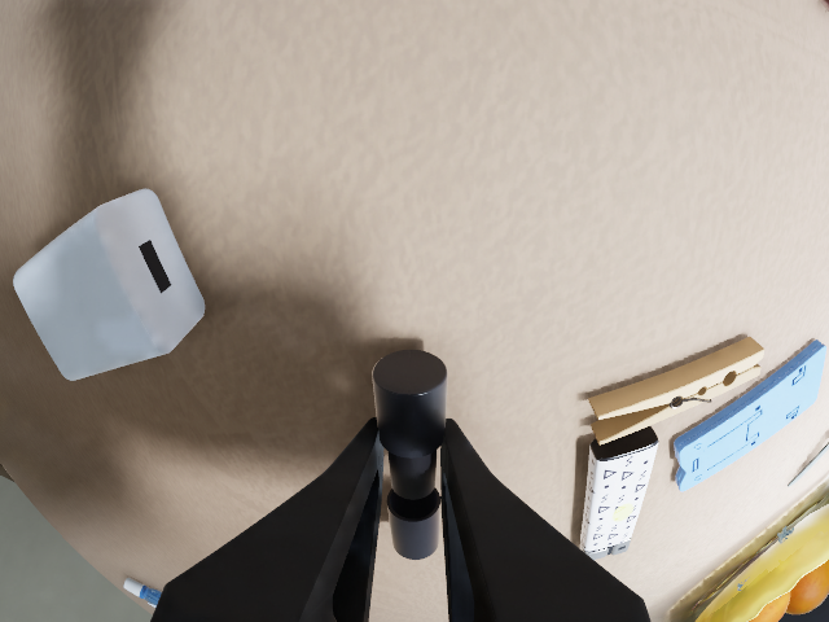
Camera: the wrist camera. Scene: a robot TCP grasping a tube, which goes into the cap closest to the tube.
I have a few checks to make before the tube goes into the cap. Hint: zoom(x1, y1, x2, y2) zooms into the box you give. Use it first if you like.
zoom(260, 330, 530, 600)
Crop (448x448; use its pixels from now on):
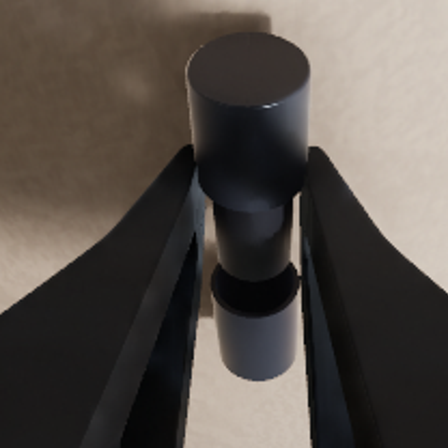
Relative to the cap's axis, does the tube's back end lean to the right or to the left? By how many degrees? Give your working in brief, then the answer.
Leading end at (254, 251)
30 mm back along its center line: (250, 135)
If it were straight, that would be at (248, 132)
The difference has a component of 1.8 px to the right
At about 6.58 px/mm, that's 1.8 / 6.58 = 0.3 mm
Its back end leans asin(0.3 / 30) = 1° that way, so its leading end points to the left
Answer: Right, 1 deg
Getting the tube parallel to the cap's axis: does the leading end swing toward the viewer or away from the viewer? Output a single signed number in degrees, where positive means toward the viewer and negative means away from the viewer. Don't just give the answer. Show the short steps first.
Leading end at (254, 251)
30 mm back along its center line: (250, 135)
If it were straight, that would be at (248, 132)
The difference has a component of 3.3 px toward the viewer
At about 4.37 px/mm, that's 3.3 / 4.37 = 0.8 mm
Its back end leans asin(0.8 / 30) = 2° that way, so its leading end points away from the viewer
Answer: +2
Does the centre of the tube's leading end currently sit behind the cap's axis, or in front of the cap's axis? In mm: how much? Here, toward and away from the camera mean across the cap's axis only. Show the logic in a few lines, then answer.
Leading end at (254, 251), cap at (254, 281)
Gap along the axis ≈ 11.9 mm
Pushed straight in, it lands at (256, 287)
Its miss has a component of 6.1 px toward the viewer
Scale that way ≈ 4.04 px/mm
Offset = 6.1 / 4.04 = 1.5 mm
Answer: In front, 1.5 mm
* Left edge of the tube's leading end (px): (217, 252)
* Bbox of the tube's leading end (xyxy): [217, 223, 291, 281]
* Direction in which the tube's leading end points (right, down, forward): [0.02, 0.87, 0.48]
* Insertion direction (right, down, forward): [0.03, 0.89, 0.46]
